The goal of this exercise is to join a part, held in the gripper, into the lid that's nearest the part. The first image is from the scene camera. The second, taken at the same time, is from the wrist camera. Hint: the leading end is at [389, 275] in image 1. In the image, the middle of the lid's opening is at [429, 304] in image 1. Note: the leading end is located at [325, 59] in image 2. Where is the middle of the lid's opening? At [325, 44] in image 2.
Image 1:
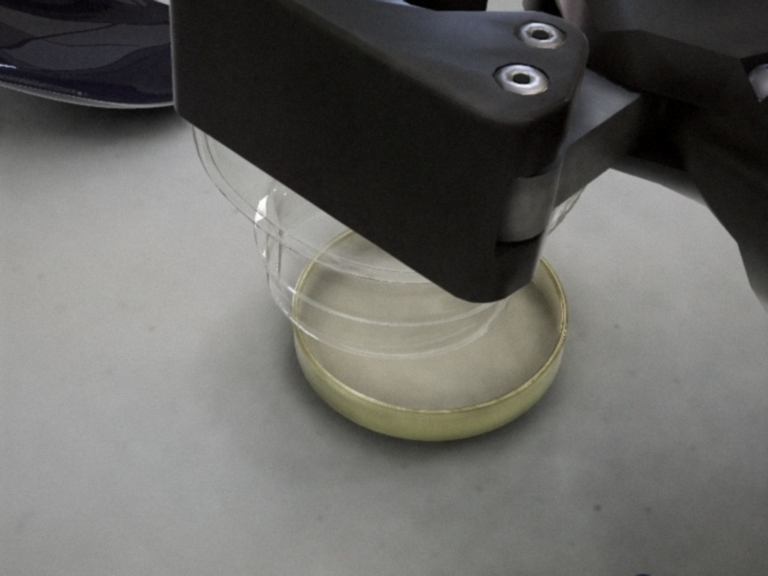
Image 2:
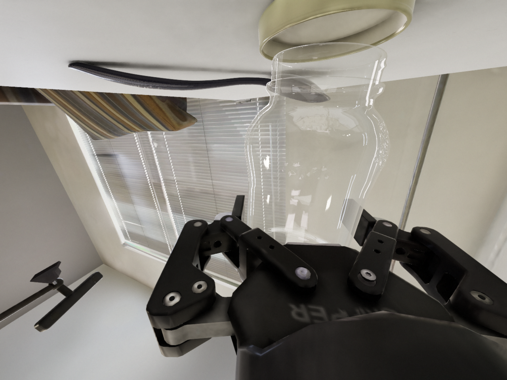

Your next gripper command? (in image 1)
Swing the part's back end 4° left and 6° closer to the camera, pivoting on its leading end. Shift the part 10 mm right and 5 mm closer to the camera. Then guide it straight in.
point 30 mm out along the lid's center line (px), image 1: [433, 211]
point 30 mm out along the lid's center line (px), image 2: [321, 109]
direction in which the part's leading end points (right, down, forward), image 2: [0.04, -0.91, -0.41]
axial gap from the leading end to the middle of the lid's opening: 4 mm
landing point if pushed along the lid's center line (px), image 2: [325, 50]
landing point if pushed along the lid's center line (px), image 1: [389, 287]
